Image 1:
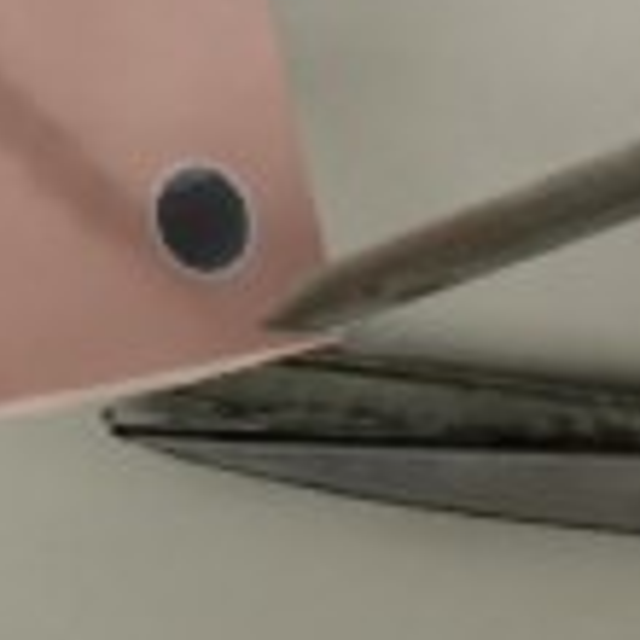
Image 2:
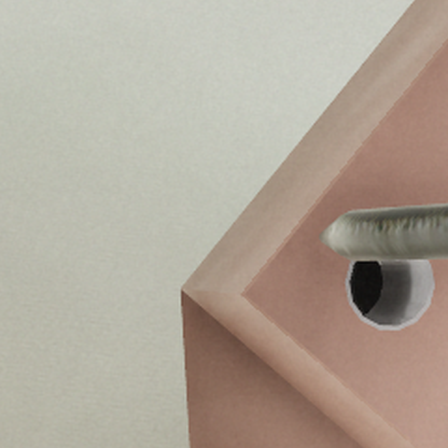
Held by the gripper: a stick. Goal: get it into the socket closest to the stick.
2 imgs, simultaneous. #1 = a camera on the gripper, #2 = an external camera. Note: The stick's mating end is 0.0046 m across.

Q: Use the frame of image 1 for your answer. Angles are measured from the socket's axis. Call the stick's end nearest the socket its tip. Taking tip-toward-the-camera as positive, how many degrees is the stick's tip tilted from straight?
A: -3 degrees
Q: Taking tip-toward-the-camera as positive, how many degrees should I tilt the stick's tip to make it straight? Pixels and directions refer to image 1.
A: 3 degrees
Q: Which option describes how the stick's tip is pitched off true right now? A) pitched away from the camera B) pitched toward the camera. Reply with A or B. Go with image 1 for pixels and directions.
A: A
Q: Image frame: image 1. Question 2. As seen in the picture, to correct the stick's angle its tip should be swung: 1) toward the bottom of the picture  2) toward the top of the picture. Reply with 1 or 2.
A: 2
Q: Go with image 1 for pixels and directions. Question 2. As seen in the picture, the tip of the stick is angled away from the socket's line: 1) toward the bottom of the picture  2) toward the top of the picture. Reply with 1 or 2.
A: 1
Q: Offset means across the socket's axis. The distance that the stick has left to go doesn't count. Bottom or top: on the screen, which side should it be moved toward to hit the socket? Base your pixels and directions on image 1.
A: top
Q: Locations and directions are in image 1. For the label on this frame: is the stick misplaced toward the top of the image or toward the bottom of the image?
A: Bottom
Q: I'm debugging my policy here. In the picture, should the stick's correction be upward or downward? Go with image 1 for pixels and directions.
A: Upward
